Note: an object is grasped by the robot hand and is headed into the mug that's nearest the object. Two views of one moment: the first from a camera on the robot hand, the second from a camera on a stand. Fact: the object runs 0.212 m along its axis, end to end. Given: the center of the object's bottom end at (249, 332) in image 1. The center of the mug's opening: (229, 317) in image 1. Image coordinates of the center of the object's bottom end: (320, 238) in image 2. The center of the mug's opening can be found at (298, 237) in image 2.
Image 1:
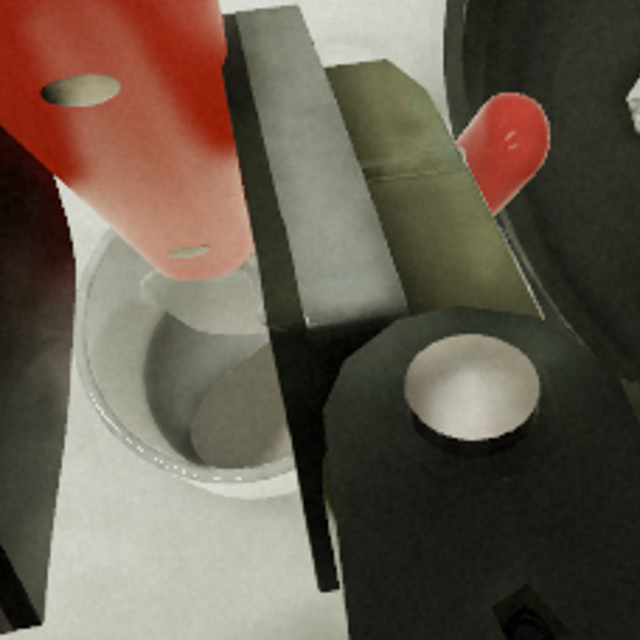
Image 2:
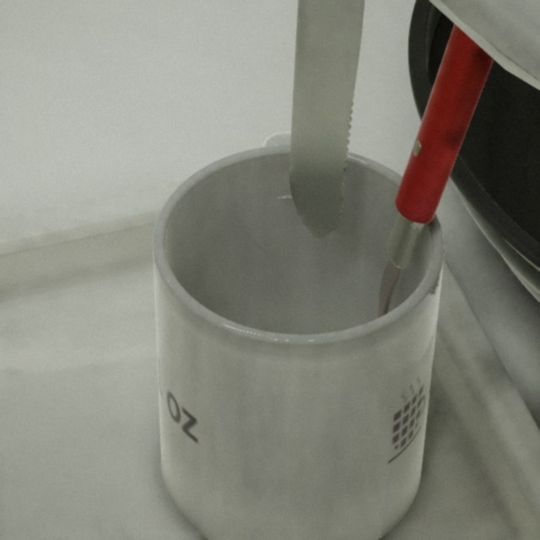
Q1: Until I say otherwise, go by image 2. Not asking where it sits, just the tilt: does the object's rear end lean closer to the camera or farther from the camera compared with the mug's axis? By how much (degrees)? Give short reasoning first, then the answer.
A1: Bottom at (320, 238)
50 mm back along its center line: (331, 109)
If it were straight, that would be at (326, 97)
The difference has a component of 11.4 px closer to the camera
At about 2.43 px/mm, that's 11.4 / 2.43 = 4.7 mm
Its rear end leans asin(4.7 / 50) = 5° that way, so its bottom points farther from the camera
So: 5 degrees closer
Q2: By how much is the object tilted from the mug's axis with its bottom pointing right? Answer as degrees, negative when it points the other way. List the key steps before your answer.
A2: Bottom at (320, 238)
50 mm back along its center line: (331, 109)
If it were straight, that would be at (326, 97)
The difference has a component of 5.3 px right
At about 3.86 px/mm, that's 5.3 / 3.86 = 1.4 mm
Its rear end leans asin(1.4 / 50) = 2° that way, so its bottom points left
So: -2
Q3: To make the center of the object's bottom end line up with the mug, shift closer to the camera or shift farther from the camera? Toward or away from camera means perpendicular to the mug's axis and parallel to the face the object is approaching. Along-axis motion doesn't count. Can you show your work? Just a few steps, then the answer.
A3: Image 2: bottom at (320, 238), mug at (298, 237)
Image 1: bottom at (249, 332), mug at (229, 317)
Let g be the gap along the axis, d the offset away from image 2's camera, and s the offset to the right in image 2
s ≈ 6.1 mm
In image 2 it looks -0.1 mm out along the axis: 0.73 g + 0.68 d - 0.01 s = -0.1
In image 1 it looks 3.3 mm across the axis (right is positive): 0.59 d + 0.81 s = 3.3
Solving: g = 2.5 mm, d = -2.8 mm
So: farther
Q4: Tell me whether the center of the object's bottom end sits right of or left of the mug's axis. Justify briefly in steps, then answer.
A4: Bottom at (320, 238), mug at (298, 237)
Gap along the axis ≈ 2.5 mm
Pushed straight in, it lands at (320, 244)
Its miss has a component of 21.8 px right
Scale that way ≈ 3.59 px/mm
Offset = 21.8 / 3.59 = 6.1 mm
So: right
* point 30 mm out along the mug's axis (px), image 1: (218, 289)
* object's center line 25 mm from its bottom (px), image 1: (242, 320)
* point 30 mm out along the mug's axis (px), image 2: (301, 155)
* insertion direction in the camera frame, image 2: [-0.01, 0.72, 0.69]
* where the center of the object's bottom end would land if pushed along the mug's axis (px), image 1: (249, 334)
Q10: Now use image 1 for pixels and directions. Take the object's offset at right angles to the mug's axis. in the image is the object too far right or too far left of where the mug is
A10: too far right
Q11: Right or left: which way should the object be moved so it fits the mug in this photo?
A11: left
